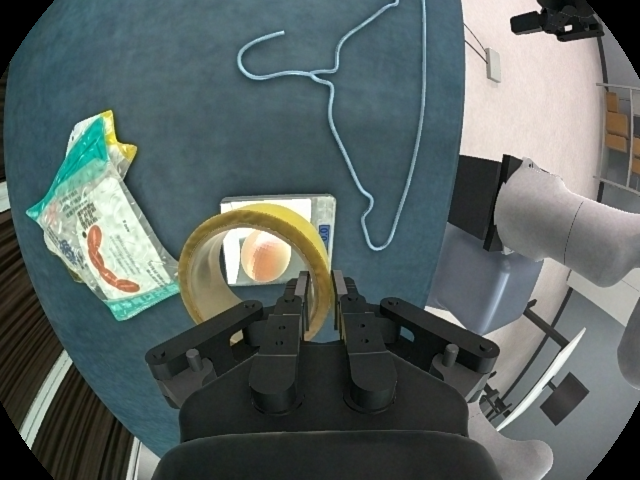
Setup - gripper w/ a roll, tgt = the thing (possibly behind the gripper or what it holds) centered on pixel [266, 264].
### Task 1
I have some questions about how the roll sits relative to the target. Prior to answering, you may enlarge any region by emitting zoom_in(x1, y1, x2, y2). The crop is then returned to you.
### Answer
zoom_in(150, 150, 350, 350)
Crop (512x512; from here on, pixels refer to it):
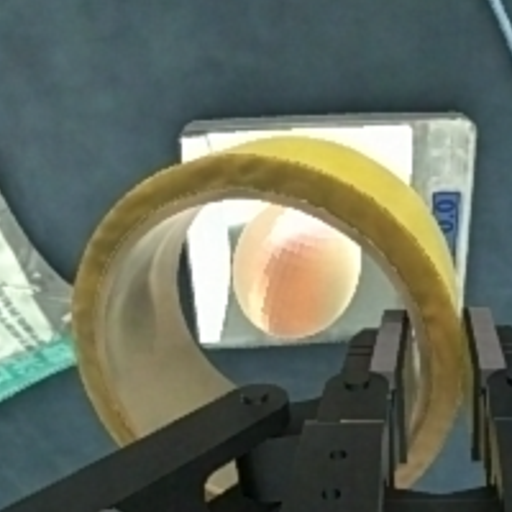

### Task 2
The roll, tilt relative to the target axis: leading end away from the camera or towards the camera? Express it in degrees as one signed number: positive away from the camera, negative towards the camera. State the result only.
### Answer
8.7

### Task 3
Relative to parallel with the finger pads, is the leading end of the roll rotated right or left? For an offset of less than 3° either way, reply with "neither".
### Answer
neither

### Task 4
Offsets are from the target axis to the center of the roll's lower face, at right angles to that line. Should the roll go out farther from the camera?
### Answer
Yes

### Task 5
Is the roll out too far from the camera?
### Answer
No

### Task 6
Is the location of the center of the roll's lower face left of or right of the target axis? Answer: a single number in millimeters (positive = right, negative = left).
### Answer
-1.0

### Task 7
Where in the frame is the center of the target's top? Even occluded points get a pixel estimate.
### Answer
(298, 293)

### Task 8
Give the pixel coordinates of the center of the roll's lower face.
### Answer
(295, 296)

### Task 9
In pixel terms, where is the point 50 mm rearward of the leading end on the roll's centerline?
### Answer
(254, 362)

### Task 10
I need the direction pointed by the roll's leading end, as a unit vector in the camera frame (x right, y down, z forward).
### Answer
[0.00, -0.23, 0.97]

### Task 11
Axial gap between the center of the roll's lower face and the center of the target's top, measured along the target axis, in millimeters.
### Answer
22.8 mm

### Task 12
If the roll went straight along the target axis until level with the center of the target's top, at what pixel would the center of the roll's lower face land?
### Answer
(294, 265)
